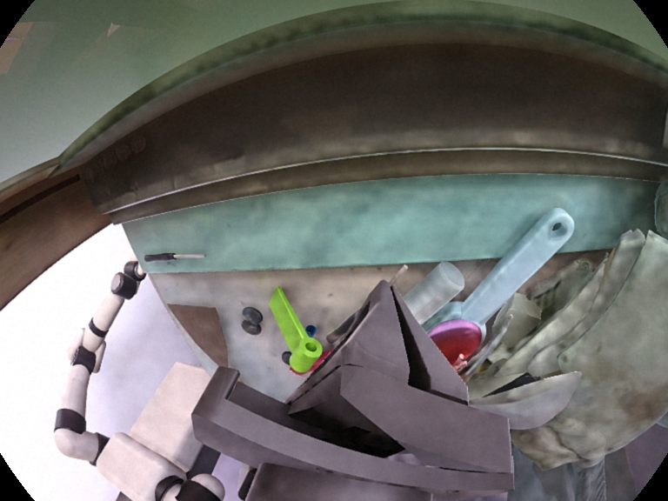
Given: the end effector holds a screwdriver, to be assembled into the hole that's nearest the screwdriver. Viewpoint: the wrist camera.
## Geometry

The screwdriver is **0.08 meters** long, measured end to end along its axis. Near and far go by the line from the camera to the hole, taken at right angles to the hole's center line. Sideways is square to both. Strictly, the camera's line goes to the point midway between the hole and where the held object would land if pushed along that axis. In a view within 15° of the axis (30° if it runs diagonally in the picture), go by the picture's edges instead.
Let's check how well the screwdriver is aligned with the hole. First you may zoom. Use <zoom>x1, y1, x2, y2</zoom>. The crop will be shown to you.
<zoom>300, 290, 400, 390</zoom>
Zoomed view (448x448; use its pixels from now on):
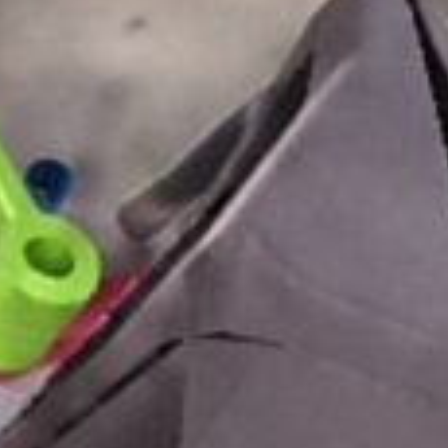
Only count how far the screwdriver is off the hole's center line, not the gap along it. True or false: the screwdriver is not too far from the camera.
True
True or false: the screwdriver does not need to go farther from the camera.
False
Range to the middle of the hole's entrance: 20.3 cm
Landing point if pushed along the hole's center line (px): (84, 291)
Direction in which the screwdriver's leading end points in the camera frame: [-0.54, 0.61, 0.58]
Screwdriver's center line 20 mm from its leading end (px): (214, 167)
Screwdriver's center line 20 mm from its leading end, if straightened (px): (195, 144)
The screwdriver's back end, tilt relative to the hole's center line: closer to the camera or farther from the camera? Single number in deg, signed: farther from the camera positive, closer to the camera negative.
-4
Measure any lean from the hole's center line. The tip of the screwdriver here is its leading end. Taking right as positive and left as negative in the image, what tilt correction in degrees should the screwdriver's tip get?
11°
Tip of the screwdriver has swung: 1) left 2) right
1
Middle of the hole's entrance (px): (49, 257)
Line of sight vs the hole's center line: 40°
